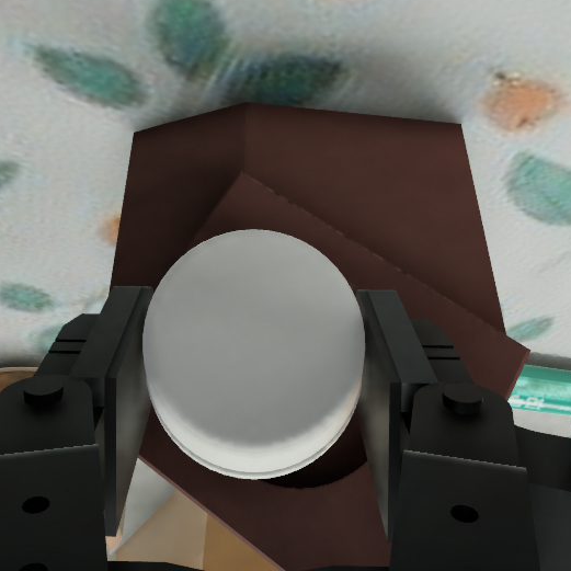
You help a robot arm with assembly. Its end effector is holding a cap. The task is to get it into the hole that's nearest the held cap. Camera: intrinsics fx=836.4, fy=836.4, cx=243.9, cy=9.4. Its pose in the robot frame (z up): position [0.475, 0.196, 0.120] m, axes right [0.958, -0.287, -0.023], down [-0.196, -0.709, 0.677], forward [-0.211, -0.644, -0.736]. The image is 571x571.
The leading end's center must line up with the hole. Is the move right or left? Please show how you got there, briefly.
Leading end at (254, 358), hole at (296, 368)
Gap along the axis ≈ 30.9 mm
Pushed straight in, it lands at (258, 387)
Its miss has a component of 37.4 px left
Scale that way ≈ 4.84 px/mm
Offset = 37.4 / 4.84 = 7.7 mm
Answer: right
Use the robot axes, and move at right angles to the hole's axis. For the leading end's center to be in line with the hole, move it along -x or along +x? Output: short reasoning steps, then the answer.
Move right ≈ 7.7 mm, along [0.97, -0.25, -0.01]
Move toward the bottom of the picture ≈ -3.5 mm, along [-0.05, -0.25, 0.97]
x: 7.7 × 0.97 + -3.5 × -0.05 = 7.6 mm
Answer: +x
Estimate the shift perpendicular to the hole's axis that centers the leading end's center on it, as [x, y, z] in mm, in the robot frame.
[7.7, -1.1, -3.5]
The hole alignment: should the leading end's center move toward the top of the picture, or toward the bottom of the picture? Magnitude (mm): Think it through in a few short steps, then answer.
Leading end at (254, 358), hole at (296, 368)
Gap along the axis ≈ 30.9 mm
Pushed straight in, it lands at (258, 387)
Its miss has a component of 18.4 px toward the bottom of the picture
Scale that way ≈ 5.22 px/mm
Offset = 18.4 / 5.22 = 3.5 mm
Answer: 3.5 mm up
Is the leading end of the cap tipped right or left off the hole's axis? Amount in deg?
1° left
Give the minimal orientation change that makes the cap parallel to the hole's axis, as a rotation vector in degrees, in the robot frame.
[6, -2, 1]
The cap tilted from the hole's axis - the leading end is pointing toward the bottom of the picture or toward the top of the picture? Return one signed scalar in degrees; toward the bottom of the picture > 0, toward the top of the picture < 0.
7
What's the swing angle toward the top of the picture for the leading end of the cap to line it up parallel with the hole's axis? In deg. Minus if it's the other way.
7
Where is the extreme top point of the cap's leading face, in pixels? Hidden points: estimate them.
(253, 255)
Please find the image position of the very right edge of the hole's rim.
(400, 368)
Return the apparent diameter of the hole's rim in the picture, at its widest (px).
225
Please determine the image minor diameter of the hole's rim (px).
207
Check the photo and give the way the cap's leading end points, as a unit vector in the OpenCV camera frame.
[0.02, 0.64, 0.77]
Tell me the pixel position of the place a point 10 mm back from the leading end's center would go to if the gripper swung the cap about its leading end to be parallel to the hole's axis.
(252, 346)
